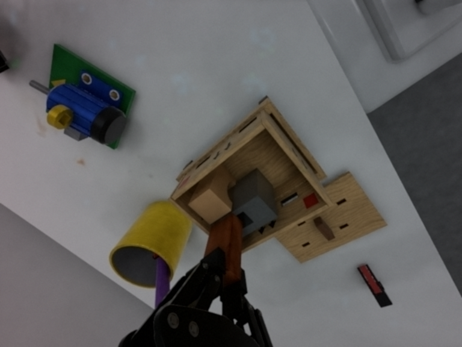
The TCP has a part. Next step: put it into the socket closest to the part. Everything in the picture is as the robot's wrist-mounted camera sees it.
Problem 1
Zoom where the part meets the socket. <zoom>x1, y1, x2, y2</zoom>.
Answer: <zoom>160, 170, 260, 270</zoom>
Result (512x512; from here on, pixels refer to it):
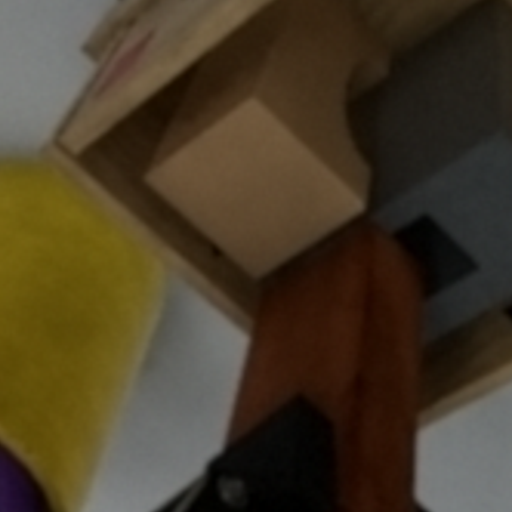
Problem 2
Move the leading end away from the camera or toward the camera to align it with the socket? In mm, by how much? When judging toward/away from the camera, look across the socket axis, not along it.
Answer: Toward, 1.4 mm
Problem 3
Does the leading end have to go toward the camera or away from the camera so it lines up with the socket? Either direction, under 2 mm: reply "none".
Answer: none
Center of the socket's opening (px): (393,277)
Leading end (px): (341,279)
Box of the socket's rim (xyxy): [307, 211, 482, 338]
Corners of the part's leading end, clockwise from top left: (259,289), (373,216), (426,269), (311,337)
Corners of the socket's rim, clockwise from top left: (307,286), (426,211), (482,267), (362,338)
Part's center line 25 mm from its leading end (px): (326,382)
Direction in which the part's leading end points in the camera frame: [0.08, -0.45, 0.89]
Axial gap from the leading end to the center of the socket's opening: 1.1 mm
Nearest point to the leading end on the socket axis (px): (392,281)
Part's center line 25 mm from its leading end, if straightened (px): (323,383)
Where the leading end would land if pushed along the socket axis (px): (342,275)
